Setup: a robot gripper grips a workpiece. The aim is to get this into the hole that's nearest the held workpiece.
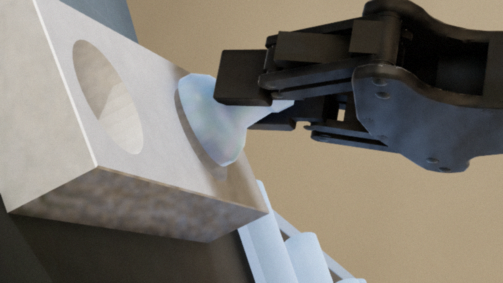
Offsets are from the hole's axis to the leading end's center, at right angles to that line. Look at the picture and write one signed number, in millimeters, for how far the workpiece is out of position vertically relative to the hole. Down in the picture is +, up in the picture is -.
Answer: -3.7 mm
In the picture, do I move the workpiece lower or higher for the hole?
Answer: Move it lower in the picture.
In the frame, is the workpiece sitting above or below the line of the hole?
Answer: Above
